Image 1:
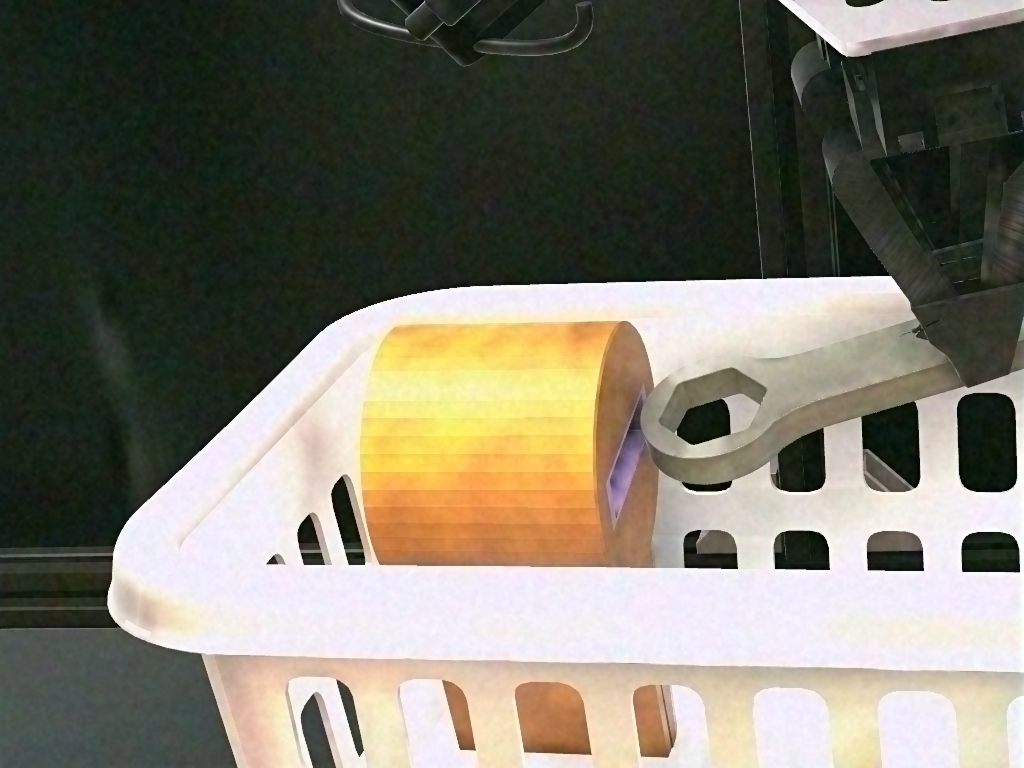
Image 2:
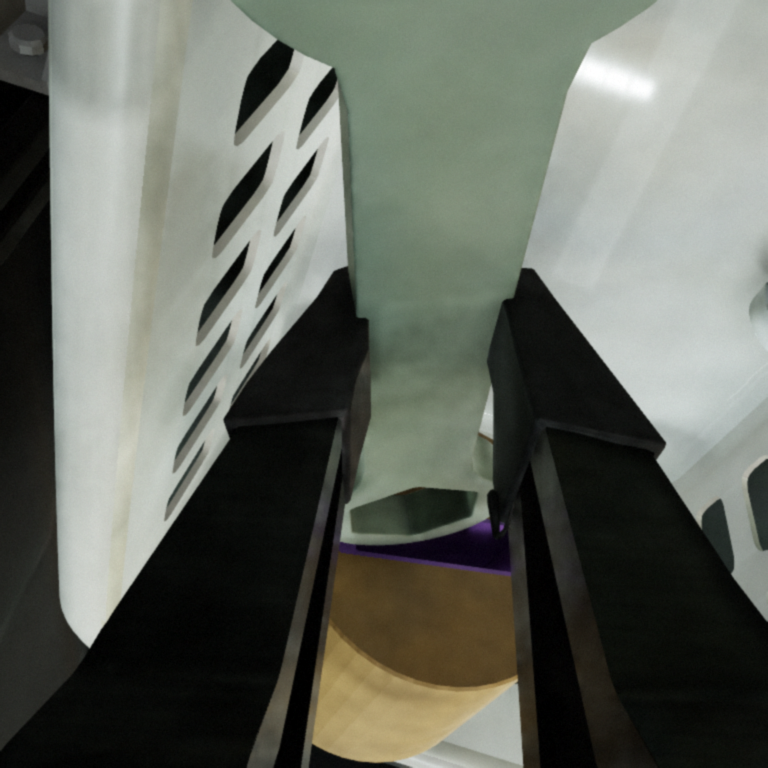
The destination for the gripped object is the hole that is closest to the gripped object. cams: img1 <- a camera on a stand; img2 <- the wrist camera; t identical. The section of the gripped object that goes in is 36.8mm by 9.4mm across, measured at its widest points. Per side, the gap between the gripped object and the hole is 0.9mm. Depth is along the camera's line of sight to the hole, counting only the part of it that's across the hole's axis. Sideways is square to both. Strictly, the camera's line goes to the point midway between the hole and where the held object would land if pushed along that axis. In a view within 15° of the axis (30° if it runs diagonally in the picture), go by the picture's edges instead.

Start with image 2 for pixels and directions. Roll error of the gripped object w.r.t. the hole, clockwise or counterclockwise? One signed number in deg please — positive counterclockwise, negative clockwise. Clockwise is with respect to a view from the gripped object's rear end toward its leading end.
10
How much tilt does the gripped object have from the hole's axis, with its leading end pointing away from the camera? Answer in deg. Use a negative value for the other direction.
16
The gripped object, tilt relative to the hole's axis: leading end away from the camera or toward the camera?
Away
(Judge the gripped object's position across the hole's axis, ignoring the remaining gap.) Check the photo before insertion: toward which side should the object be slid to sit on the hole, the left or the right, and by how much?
The right, 8 mm
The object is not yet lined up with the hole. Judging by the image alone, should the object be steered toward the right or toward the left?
Toward the right
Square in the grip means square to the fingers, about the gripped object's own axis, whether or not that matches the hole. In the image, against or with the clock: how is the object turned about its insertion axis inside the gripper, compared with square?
against the clock
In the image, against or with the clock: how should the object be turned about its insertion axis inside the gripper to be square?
with the clock
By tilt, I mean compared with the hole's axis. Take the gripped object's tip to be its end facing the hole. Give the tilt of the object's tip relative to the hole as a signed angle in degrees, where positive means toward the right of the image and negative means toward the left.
+8°
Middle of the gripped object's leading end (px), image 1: (645, 439)
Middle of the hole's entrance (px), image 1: (629, 454)
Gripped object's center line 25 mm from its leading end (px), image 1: (742, 411)
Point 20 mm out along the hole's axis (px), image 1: (709, 454)
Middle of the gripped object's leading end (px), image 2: (405, 522)
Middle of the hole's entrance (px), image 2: (441, 538)
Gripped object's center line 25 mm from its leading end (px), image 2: (410, 479)
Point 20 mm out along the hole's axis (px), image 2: (475, 494)
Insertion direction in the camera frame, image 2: [-0.29, 0.58, 0.76]
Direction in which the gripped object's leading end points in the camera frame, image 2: [-0.02, 0.47, 0.88]
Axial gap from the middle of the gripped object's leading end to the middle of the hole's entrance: 2 mm
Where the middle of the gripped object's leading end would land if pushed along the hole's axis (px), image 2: (402, 526)
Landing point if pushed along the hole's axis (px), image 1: (637, 439)
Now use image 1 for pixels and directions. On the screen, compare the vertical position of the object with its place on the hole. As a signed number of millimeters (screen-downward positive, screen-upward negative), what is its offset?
-4 mm
